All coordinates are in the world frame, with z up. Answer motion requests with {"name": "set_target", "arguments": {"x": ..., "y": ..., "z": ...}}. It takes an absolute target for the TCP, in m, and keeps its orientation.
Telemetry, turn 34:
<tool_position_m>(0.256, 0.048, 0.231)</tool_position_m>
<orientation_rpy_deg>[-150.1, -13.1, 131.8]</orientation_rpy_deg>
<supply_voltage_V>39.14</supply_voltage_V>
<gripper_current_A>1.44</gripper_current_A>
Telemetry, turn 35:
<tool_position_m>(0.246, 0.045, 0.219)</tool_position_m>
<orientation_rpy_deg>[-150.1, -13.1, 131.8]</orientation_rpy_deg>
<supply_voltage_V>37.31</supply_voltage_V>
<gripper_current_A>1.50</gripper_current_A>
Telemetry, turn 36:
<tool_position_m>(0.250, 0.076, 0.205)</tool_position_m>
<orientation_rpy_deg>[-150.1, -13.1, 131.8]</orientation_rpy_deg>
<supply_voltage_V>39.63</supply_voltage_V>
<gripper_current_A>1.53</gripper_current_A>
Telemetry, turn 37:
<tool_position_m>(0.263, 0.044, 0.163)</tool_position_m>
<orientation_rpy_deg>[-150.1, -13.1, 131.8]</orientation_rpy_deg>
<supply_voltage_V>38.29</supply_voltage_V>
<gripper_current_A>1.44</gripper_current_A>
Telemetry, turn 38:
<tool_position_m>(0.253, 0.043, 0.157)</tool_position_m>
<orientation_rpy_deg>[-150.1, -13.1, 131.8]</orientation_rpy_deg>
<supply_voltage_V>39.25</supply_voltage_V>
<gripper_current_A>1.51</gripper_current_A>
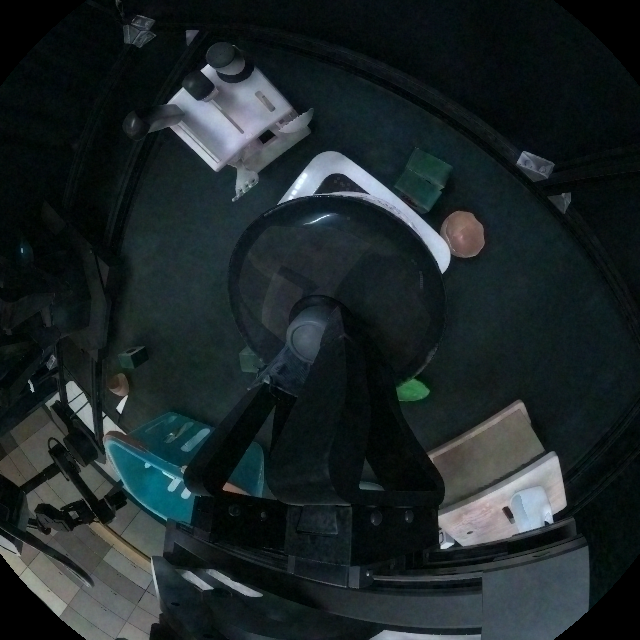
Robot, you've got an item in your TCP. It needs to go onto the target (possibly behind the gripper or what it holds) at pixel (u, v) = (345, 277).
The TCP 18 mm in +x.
{"name": "set_target", "arguments": {"x": 0.271, "y": 0.043, "z": 0.157}}
